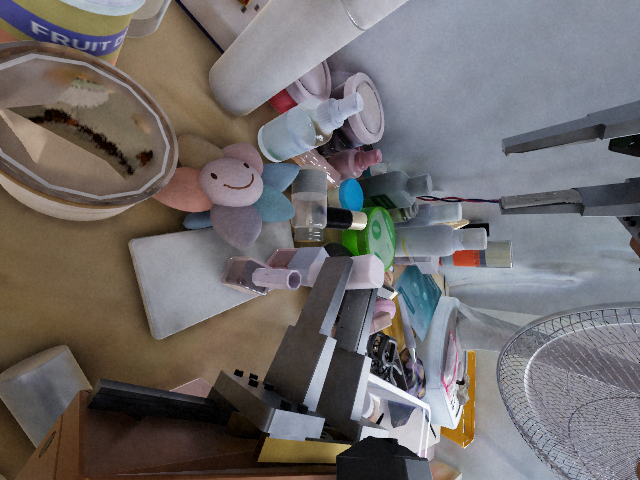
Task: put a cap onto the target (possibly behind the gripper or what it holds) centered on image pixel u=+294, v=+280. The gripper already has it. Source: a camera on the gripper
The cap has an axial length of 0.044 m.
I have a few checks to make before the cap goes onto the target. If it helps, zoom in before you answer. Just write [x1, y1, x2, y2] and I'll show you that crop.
[280, 200, 410, 330]
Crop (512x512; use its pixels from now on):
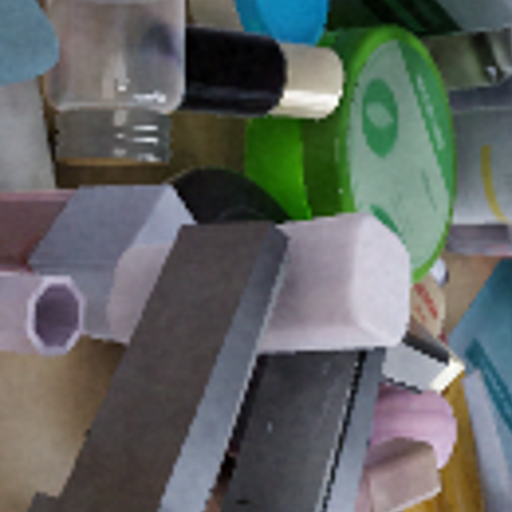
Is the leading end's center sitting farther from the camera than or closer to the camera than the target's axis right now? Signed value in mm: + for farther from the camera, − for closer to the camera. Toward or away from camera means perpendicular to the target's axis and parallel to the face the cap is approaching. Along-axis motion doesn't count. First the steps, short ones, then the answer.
Leading end at (144, 302), target at (56, 316)
Gap along the axis ≈ 16.3 mm
Pushed straight on, it lands at (74, 297)
Its miss has a component of 16.4 px farther from the camera
Scale that way ≈ 4.18 px/mm
Offset = 16.4 / 4.18 = 3.9 mm
So: 3.9
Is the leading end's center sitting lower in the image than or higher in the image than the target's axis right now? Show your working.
Leading end at (144, 302), target at (56, 316)
Gap along the axis ≈ 16.3 mm
Pushed straight on, it lands at (74, 297)
Its miss has a component of 20.0 px up in the image
Scale that way ≈ 5.85 px/mm
Offset = 20.0 / 5.85 = 3.4 mm
So: Higher
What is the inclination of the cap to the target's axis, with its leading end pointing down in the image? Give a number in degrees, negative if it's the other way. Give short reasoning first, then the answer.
Leading end at (144, 302)
30 mm back along its center line: (298, 286)
If it were straight, that would be at (302, 314)
The difference has a component of 27.0 px up in the image
At about 7.08 px/mm, that's 27.0 / 7.08 = 3.8 mm
Its rear end leans asin(3.8 / 30) = 7° that way, so its leading end points down in the image
So: 7
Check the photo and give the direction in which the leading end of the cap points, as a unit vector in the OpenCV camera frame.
[-0.74, 0.18, 0.65]
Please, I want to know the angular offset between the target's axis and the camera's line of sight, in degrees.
43°
